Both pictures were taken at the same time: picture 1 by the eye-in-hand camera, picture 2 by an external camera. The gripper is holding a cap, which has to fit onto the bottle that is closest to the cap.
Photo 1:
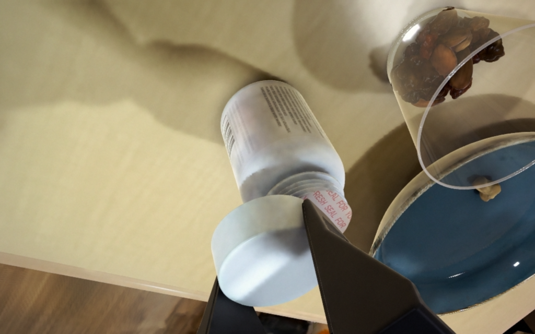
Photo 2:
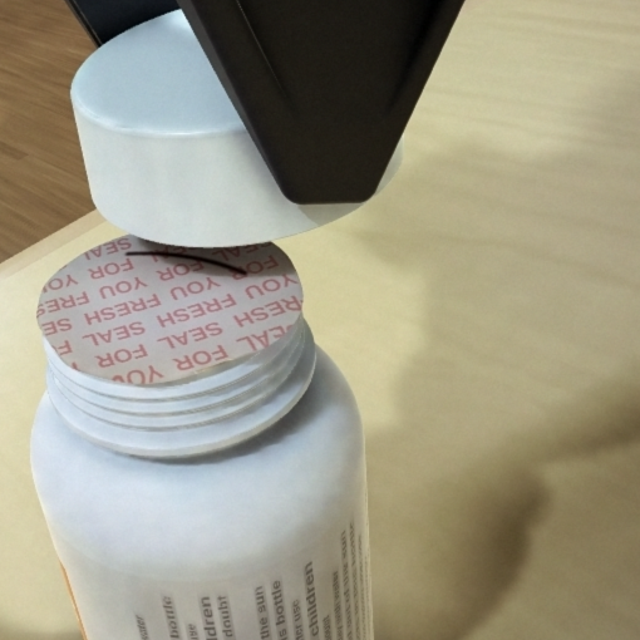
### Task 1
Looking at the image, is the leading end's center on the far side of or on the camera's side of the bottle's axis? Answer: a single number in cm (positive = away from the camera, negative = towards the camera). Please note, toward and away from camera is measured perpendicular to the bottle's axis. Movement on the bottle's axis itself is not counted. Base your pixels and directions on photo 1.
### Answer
-1.3

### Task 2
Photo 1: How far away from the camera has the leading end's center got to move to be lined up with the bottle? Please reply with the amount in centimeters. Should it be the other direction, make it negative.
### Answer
1.3

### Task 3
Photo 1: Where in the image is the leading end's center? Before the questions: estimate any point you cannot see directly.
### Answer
(266, 236)

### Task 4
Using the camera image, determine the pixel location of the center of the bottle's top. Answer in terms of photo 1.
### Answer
(312, 225)

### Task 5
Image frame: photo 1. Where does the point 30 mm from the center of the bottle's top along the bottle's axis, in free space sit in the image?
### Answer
(337, 281)

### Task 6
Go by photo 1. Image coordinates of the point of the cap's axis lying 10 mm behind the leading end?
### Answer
(273, 256)

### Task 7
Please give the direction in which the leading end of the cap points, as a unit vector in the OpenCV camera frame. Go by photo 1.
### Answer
[-0.25, -0.61, 0.76]

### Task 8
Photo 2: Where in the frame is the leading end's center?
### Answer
(240, 163)

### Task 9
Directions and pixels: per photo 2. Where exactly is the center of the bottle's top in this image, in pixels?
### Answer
(162, 295)

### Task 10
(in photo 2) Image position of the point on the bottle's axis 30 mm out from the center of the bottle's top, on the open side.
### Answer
(125, 97)

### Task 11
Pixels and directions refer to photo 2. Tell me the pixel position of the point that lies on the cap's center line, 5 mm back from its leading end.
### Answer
(236, 132)

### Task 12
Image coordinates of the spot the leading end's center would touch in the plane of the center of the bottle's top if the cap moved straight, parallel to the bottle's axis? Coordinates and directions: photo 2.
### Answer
(246, 210)

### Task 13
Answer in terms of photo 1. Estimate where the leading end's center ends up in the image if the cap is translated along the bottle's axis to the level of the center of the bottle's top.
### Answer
(262, 222)
